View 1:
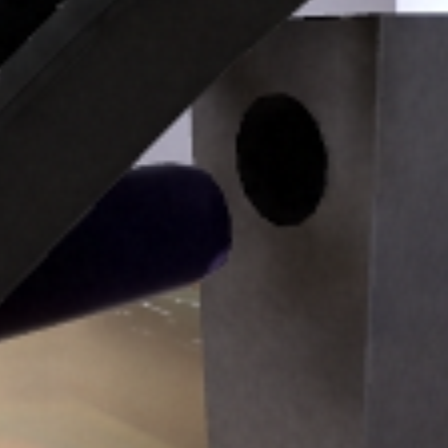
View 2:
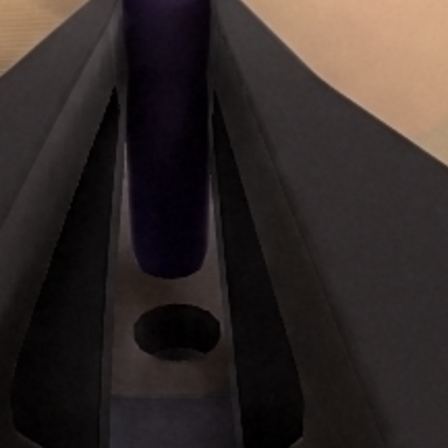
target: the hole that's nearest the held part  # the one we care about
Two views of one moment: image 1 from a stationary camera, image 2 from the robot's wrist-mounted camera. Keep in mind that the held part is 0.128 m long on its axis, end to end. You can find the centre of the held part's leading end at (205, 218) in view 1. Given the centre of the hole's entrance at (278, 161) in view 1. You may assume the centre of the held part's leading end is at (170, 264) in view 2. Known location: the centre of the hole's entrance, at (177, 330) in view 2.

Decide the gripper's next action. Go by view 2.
Shift the held part 4.5 mm to the near side. Then slide it straight in.

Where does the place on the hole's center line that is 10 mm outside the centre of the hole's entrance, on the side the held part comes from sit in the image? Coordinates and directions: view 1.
(211, 173)

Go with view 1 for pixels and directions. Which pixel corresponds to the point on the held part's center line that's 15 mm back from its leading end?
(79, 248)

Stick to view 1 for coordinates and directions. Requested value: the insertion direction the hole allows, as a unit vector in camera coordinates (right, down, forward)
[0.74, -0.24, 0.63]

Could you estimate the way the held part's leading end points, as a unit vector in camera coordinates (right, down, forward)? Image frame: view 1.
[0.74, -0.25, 0.62]

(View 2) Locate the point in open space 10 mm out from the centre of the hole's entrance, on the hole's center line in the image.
(175, 286)

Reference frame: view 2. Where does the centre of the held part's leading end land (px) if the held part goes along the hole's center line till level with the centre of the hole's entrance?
(172, 314)

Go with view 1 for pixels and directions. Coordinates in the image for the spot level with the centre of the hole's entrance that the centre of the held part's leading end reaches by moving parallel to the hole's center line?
(282, 201)
